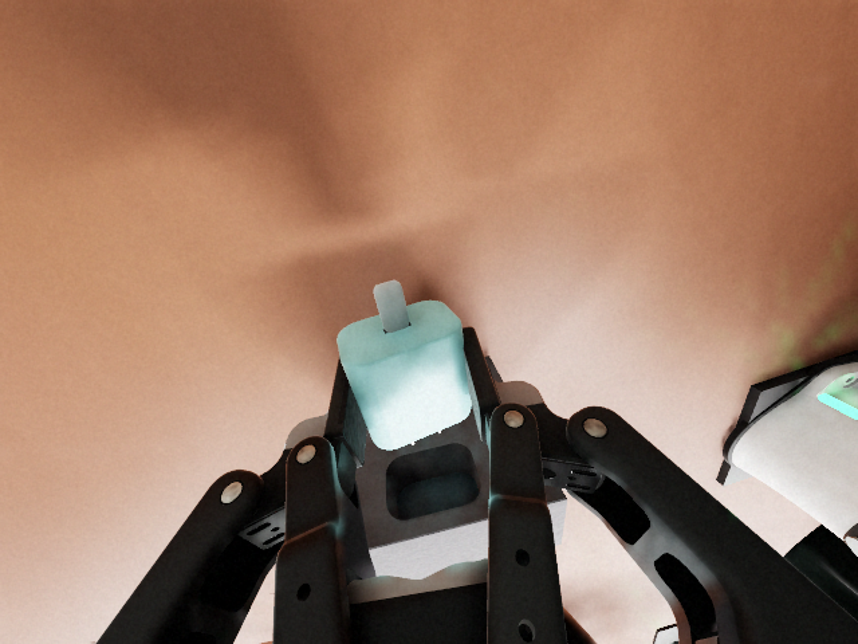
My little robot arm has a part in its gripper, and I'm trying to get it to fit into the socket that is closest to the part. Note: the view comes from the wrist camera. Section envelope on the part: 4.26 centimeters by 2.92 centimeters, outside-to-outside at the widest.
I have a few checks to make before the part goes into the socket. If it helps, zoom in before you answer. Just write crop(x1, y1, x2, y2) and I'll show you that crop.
crop(240, 190, 660, 610)
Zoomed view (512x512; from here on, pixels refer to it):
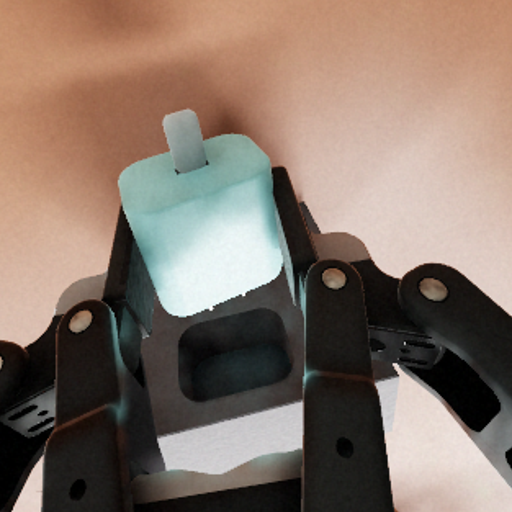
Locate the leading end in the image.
(225, 297)
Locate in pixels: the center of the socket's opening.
(233, 350)
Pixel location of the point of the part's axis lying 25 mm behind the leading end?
(212, 248)
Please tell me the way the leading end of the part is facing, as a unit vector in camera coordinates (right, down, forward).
[0.16, 0.85, 0.51]
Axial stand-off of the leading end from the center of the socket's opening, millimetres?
32.3 mm
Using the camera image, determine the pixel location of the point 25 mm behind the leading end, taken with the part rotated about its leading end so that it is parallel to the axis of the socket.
(212, 248)
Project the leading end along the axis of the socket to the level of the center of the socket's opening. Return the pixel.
(239, 347)
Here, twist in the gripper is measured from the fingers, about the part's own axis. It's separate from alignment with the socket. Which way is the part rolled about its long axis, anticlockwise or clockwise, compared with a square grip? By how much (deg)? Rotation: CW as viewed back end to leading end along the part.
16° anticlockwise
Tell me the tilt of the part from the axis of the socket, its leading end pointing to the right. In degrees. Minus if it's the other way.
-1
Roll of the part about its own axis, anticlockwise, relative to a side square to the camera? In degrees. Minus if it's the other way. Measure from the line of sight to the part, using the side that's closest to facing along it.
8
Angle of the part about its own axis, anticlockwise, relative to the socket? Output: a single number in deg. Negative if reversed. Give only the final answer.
12
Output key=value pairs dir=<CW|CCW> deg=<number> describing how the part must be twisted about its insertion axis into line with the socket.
dir=CW deg=12
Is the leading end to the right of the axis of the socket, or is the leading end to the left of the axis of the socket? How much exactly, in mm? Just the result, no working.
2.6 mm right
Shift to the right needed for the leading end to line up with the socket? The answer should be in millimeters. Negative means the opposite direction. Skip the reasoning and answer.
-2.6
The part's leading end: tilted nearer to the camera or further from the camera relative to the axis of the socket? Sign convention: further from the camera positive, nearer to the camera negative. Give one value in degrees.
0
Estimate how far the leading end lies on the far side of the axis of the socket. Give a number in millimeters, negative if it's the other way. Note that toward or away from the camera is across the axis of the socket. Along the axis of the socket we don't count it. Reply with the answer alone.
0.6
